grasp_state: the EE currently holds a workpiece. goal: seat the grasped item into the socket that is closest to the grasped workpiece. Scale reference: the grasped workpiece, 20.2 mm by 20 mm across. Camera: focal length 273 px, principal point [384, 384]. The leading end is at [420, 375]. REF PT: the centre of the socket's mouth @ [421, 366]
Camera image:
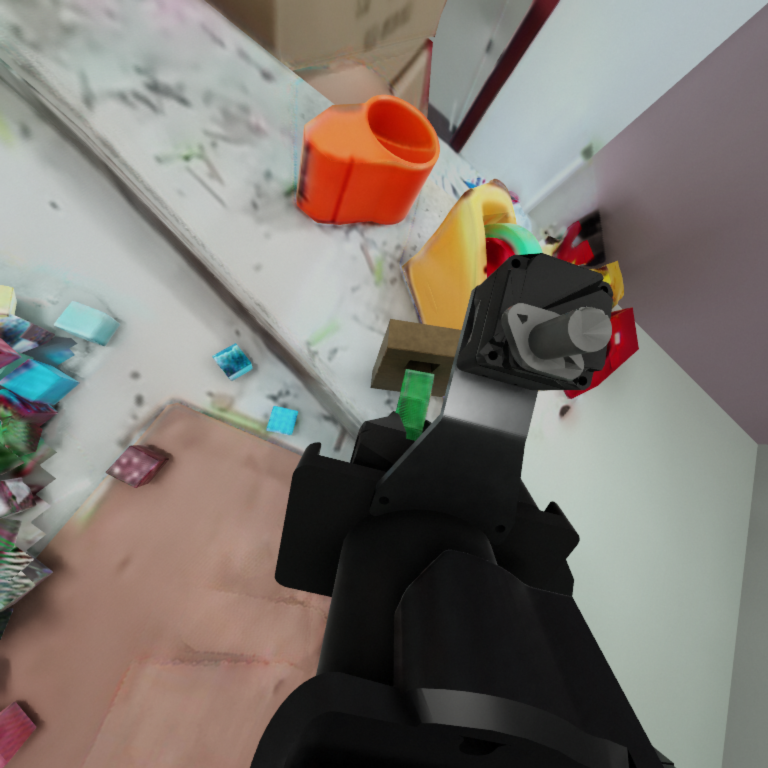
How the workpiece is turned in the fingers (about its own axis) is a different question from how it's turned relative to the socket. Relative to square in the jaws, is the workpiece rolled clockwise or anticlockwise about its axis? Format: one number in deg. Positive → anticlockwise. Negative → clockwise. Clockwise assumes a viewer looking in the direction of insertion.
16
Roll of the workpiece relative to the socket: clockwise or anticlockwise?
anticlockwise
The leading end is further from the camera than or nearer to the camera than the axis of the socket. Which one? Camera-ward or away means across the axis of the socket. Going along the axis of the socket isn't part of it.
further
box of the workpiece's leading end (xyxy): [405, 368, 434, 381]
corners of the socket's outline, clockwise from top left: [409, 360], [440, 364], [431, 372], [403, 368]
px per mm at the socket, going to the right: 1.4
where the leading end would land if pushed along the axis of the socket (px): [420, 370]
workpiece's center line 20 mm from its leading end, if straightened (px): [418, 402]
